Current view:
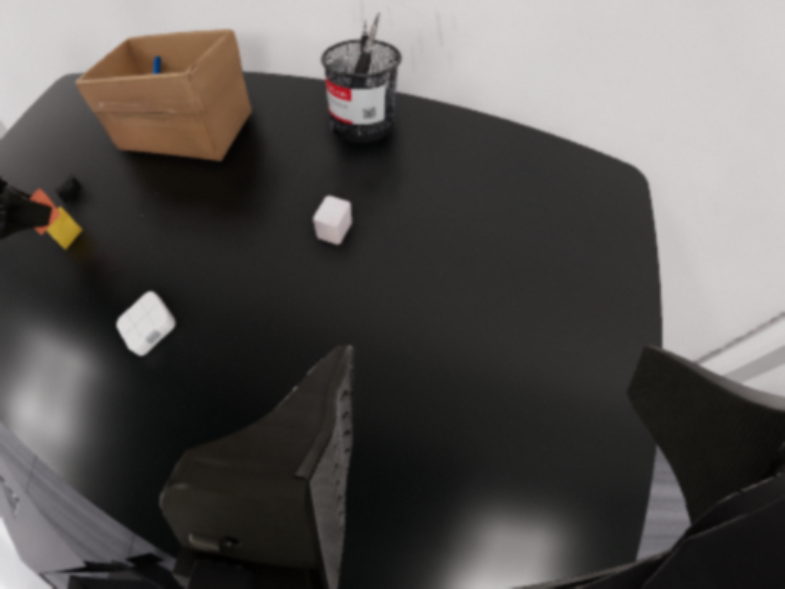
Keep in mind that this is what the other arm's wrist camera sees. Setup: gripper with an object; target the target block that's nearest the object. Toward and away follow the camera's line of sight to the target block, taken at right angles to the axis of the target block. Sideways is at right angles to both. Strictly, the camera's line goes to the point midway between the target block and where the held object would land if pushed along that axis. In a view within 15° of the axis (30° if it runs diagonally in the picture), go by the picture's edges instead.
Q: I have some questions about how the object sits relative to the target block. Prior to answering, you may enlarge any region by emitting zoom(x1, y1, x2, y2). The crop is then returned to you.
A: zoom(0, 160, 160, 320)
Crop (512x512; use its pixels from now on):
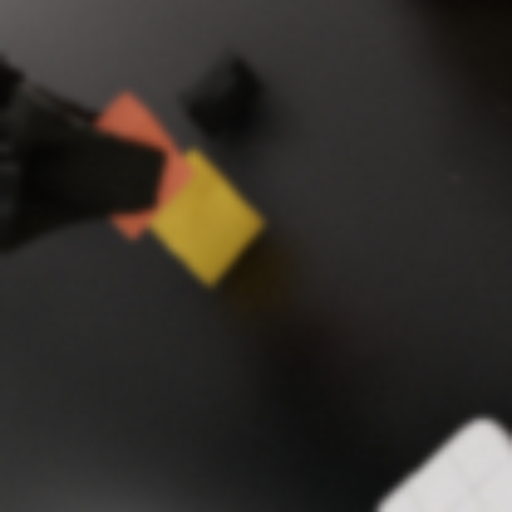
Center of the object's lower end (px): (152, 194)
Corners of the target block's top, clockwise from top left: (192, 147), (224, 177), (166, 245), (137, 211)
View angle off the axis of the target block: 58 degrees
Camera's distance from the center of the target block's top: 54.8 cm
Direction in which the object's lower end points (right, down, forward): [0.01, 0.53, 0.85]
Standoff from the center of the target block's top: 17.4 mm
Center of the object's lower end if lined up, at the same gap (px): (155, 168)
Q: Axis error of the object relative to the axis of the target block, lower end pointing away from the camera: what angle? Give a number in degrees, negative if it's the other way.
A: -5
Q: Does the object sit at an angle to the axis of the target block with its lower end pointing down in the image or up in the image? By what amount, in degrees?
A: 4 degrees down
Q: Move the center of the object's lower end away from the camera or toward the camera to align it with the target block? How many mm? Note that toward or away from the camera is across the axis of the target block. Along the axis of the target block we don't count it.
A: Can't tell exactly from this view: somewhere between 9.0 mm away and 26.0 mm away. A closer look or another angle would help.
